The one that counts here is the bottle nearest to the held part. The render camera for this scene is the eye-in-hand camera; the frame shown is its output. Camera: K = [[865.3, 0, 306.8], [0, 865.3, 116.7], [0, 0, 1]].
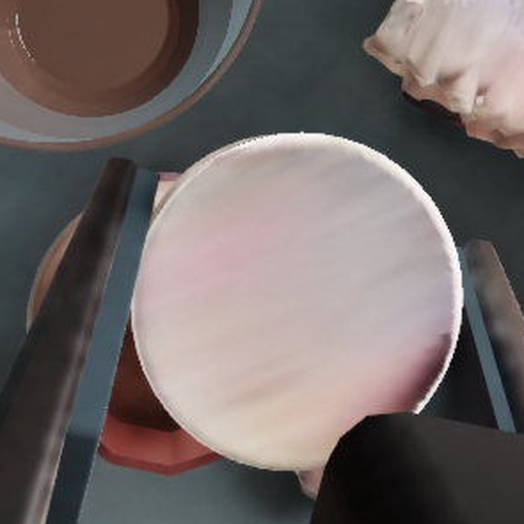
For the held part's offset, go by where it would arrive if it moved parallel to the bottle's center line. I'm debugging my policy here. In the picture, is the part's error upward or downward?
Upward

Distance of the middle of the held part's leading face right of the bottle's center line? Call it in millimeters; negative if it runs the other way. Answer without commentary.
15.2

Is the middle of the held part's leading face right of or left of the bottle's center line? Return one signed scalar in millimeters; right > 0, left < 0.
15.2

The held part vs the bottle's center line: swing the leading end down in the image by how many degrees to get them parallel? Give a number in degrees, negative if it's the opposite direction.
0.6

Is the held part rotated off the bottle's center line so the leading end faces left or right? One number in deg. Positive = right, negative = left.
-0.2

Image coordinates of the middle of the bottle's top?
[172, 352]

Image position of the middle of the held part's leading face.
[281, 278]

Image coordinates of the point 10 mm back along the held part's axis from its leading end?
[292, 290]

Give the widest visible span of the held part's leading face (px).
292

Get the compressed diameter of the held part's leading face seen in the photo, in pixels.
282

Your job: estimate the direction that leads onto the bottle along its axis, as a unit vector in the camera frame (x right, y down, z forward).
[-0.17, 0.04, 0.98]

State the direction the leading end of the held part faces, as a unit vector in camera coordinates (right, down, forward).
[-0.17, 0.03, 0.98]

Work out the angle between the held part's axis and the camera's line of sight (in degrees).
12.2

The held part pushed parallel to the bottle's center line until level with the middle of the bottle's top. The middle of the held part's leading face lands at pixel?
[275, 272]

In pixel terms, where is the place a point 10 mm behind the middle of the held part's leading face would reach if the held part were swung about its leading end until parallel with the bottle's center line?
[292, 289]
